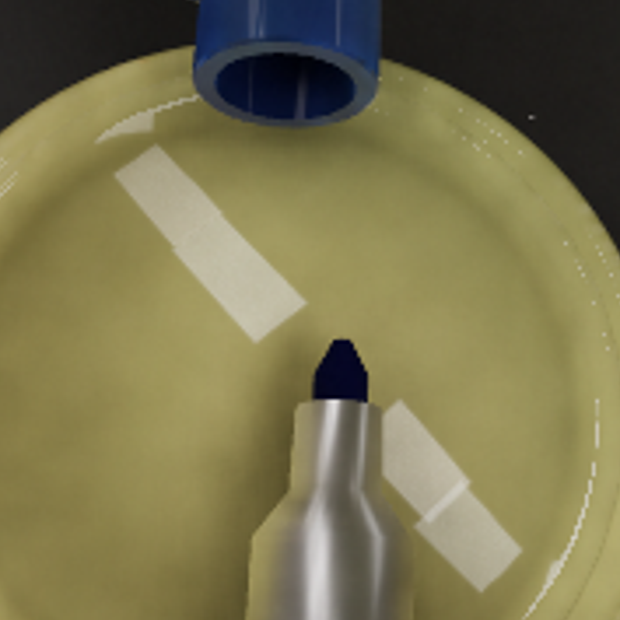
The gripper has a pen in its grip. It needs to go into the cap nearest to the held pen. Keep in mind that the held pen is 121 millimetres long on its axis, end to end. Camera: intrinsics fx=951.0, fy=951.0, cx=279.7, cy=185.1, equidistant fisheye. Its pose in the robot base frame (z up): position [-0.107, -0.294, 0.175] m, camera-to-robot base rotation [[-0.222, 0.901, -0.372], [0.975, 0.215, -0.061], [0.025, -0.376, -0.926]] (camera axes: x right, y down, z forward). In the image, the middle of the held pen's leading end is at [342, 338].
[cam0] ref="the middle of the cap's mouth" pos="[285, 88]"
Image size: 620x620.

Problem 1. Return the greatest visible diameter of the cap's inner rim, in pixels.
140 px
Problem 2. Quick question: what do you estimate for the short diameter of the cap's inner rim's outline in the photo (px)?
66 px
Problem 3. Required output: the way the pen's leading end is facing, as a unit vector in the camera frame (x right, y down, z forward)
[0.06, -0.89, 0.45]
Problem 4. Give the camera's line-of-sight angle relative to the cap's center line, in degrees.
62 deg
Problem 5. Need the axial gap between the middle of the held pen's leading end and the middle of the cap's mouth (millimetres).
23.4 mm
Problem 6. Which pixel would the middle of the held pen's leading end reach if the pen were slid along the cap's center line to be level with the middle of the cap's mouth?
[350, 91]
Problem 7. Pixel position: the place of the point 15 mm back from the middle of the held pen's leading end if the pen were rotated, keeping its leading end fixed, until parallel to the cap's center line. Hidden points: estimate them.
[335, 515]
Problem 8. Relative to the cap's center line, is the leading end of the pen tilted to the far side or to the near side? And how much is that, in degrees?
far side, 5 deg
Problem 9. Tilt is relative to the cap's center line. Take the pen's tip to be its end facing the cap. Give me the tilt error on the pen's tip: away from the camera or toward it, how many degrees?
Away from the camera, 5°
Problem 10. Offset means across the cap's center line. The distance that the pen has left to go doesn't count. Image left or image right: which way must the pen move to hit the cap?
Image left
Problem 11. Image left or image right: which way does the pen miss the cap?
Image right
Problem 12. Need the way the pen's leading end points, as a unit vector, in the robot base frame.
[-0.98, -0.16, -0.08]
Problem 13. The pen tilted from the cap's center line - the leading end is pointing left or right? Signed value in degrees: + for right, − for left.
0
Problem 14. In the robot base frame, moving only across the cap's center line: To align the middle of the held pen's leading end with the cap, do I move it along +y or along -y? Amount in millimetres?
-y, 6.0 mm
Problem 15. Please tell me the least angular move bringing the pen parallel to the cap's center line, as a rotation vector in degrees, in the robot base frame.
[-1, 5, 0]
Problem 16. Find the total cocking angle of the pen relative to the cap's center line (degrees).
5 deg
